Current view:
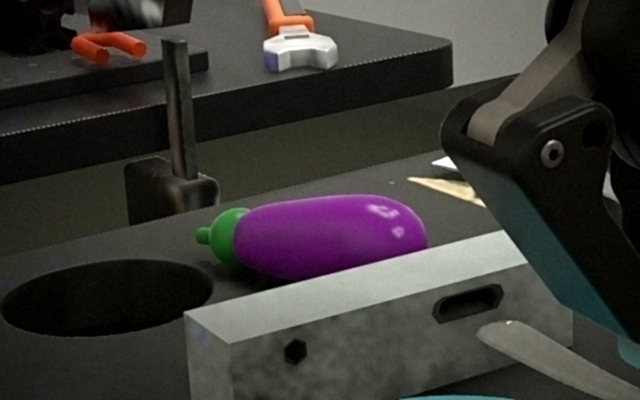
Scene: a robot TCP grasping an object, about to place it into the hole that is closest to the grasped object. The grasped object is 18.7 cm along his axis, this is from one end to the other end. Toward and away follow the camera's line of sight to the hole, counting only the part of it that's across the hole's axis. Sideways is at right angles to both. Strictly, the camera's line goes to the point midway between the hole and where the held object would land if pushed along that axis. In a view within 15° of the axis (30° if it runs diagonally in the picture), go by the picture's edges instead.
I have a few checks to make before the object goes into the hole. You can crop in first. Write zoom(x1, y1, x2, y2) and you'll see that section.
zoom(410, 170, 640, 400)
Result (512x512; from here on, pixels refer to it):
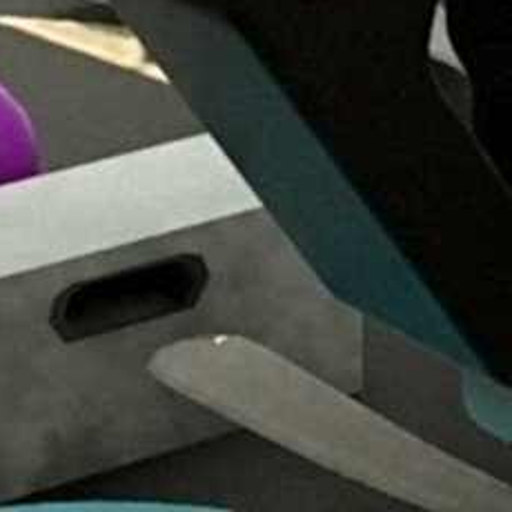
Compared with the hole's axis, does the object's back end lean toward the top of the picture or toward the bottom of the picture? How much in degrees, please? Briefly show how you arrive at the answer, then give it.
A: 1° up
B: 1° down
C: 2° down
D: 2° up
Leading end at (181, 346)
30 mm back along its center line: (330, 432)
If it were straight, that would be at (335, 425)
The difference has a component of 8.7 px toward the bottom of the picture
At about 8.59 px/mm, that's 8.7 / 8.59 = 1.0 mm
Its back end leans asin(1.0 / 30) = 2° that way, so its leading end points toward the top of the picture
=> C
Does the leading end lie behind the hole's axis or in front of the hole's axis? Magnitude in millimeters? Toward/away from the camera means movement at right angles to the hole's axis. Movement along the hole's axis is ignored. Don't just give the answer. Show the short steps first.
Leading end at (181, 346), hole at (130, 296)
Gap along the axis ≈ 10.6 mm
Pushed straight in, it lands at (131, 320)
Its miss has a component of 11.7 px away from the viewer
Scale that way ≈ 6.04 px/mm
Offset = 11.7 / 6.04 = 1.9 mm
=> behind, 1.9 mm
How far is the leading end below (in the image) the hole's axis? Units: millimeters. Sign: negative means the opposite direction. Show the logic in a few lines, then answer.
Leading end at (181, 346), hole at (130, 296)
Gap along the axis ≈ 10.6 mm
Pushed straight in, it lands at (131, 320)
Its miss has a component of 20.7 px toward the bottom of the picture
Scale that way ≈ 7.89 px/mm
Offset = 20.7 / 7.89 = 2.6 mm
=> 2.6
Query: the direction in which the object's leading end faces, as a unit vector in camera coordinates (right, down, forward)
[-0.48, -0.26, 0.84]
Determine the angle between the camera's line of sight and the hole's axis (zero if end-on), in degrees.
40°
